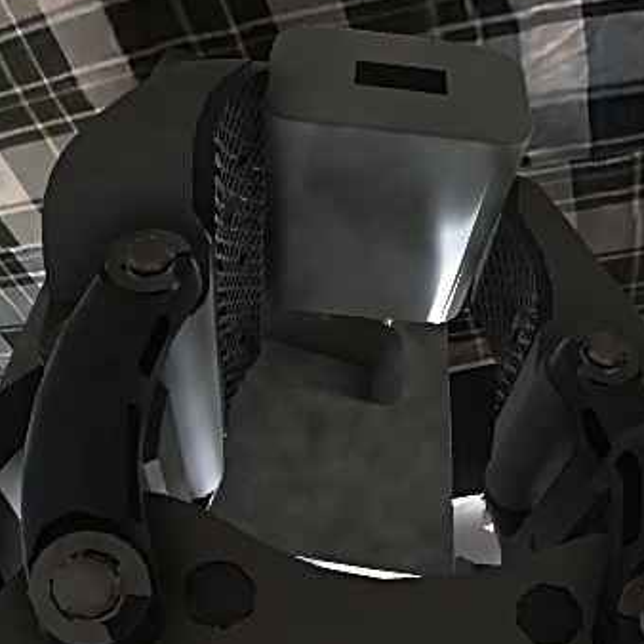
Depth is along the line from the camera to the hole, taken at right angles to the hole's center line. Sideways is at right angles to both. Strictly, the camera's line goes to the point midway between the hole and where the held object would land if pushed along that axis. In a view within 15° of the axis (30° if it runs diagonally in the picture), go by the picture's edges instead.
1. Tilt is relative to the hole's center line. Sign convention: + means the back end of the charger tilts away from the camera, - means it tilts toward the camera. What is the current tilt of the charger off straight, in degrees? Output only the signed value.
-14

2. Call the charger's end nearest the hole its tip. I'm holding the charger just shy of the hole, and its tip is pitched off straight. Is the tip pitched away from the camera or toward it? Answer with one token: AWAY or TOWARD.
AWAY

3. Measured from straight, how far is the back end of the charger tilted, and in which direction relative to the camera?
14°, toward the camera

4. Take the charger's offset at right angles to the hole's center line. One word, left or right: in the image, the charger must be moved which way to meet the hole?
left

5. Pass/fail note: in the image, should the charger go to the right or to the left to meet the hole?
To the left

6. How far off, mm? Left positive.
-2.8 mm

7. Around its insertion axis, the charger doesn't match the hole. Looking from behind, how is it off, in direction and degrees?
Counter-clockwise by 2°

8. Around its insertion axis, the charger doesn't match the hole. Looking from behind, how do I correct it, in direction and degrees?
Clockwise by 2°

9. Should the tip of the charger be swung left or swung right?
It should be swung left.

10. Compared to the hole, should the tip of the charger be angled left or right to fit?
Left.

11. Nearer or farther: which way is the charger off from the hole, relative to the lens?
Farther
